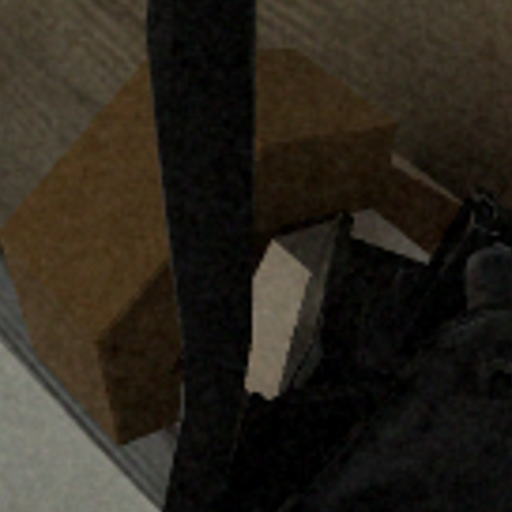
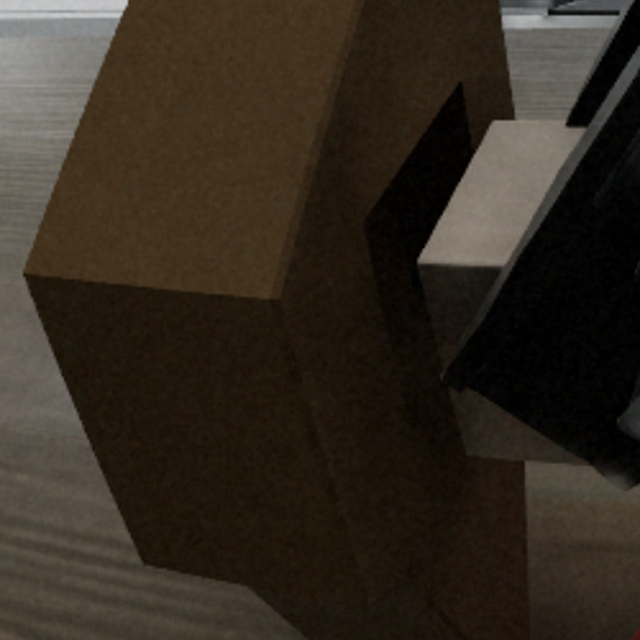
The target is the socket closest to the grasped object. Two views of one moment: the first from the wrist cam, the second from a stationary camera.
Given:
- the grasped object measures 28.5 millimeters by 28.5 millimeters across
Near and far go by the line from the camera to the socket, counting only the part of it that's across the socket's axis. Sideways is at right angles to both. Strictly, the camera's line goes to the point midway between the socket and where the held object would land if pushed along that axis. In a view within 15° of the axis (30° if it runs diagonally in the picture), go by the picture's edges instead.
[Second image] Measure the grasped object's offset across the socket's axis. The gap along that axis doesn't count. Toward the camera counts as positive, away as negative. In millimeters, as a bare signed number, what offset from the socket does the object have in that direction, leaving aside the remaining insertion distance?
-5.4

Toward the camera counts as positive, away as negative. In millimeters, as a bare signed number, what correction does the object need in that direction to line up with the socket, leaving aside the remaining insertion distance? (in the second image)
5.4

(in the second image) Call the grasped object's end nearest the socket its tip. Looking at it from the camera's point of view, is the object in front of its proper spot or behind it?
behind

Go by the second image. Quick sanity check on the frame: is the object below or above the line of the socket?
Below

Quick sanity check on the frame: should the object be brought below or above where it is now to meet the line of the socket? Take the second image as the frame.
Above

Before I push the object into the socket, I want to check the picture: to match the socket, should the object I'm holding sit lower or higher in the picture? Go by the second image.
higher

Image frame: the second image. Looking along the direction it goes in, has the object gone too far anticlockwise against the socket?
Yes
